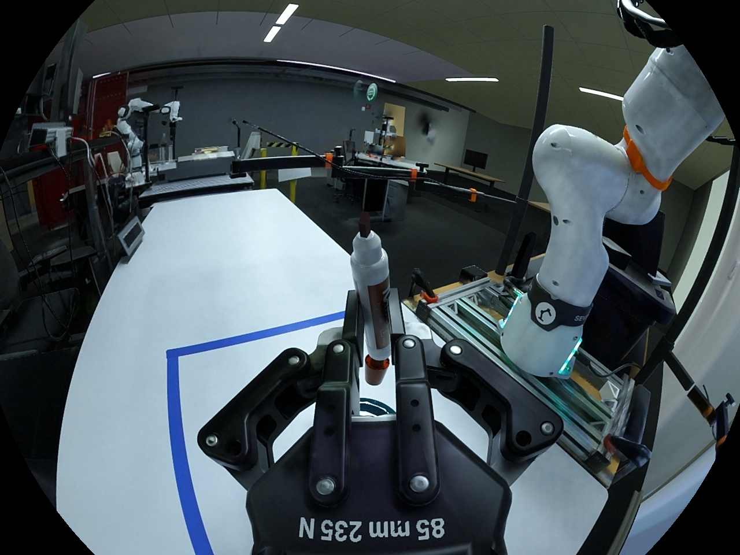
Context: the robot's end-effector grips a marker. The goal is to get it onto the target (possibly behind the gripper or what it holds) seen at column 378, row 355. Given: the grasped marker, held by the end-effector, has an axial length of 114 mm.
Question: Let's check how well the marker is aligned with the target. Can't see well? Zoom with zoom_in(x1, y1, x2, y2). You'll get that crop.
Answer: zoom_in(330, 290, 430, 390)
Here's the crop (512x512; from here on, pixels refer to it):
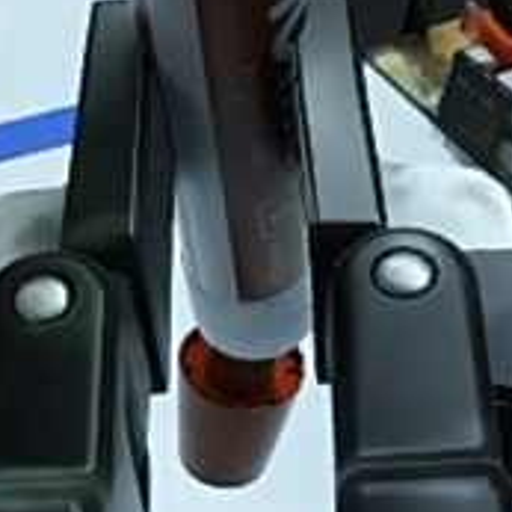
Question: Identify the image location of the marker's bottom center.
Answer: (256, 302)
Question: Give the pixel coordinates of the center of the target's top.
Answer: (247, 335)
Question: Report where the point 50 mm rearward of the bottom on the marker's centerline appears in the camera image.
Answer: (230, 98)
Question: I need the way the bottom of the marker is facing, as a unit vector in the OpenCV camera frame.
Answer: [0.09, 0.67, 0.74]
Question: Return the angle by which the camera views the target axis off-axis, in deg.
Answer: 44°
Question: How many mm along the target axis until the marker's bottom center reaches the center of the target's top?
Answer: 6.6 mm
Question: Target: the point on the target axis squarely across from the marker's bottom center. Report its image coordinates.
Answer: (253, 303)
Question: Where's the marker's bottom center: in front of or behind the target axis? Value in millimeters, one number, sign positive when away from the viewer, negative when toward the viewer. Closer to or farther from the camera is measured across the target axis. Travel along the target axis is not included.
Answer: 0.3
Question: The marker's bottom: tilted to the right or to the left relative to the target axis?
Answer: right
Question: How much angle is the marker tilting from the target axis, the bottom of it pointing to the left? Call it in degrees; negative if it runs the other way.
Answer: -8
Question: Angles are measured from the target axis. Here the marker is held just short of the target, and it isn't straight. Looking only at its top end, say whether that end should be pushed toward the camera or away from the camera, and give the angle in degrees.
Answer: Away from the camera, 20°
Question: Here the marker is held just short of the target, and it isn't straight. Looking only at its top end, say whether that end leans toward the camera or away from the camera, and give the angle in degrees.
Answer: Toward the camera, 20°
